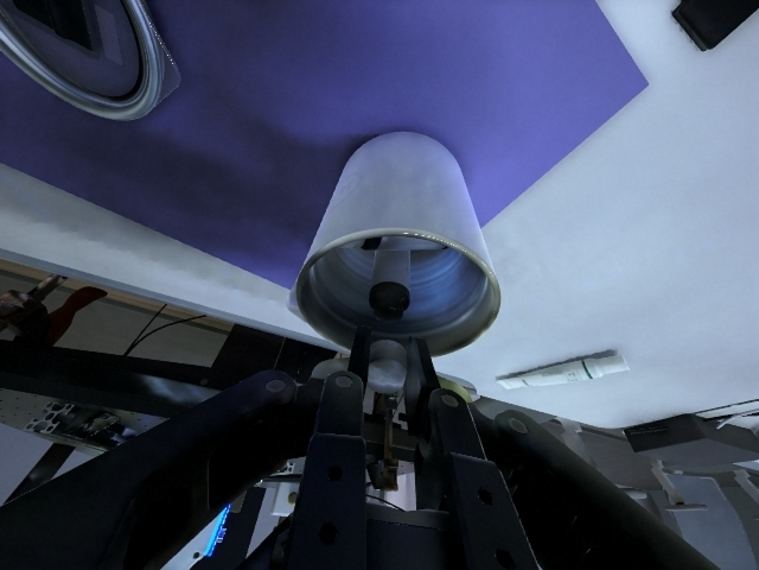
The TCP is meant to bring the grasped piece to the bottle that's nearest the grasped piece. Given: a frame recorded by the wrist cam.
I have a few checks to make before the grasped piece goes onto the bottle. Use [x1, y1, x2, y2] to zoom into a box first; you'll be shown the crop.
[360, 290, 480, 410]
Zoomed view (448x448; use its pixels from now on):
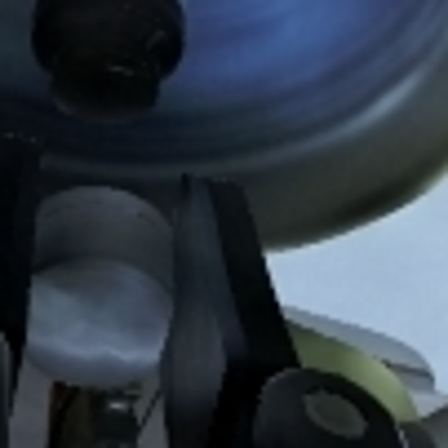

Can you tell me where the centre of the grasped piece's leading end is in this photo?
(95, 250)

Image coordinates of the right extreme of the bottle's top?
(158, 97)

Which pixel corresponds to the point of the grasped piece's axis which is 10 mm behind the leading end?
(93, 306)

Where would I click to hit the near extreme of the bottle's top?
(106, 59)

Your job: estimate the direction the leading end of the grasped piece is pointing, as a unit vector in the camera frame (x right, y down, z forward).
[0.04, -0.43, 0.90]

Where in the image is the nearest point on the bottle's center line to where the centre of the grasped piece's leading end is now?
(93, 243)

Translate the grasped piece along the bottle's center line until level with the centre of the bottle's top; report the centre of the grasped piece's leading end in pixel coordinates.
(105, 100)

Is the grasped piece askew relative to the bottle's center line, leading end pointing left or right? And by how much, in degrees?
left, 1 degree

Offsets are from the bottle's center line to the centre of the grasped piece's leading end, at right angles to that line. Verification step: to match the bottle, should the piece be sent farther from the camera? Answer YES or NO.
NO

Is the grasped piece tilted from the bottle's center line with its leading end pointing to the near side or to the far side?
far side

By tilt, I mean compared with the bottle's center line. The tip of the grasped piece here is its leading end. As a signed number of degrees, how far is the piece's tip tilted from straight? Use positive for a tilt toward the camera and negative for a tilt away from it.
-21°

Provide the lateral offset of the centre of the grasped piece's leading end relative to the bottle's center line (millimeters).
2 mm
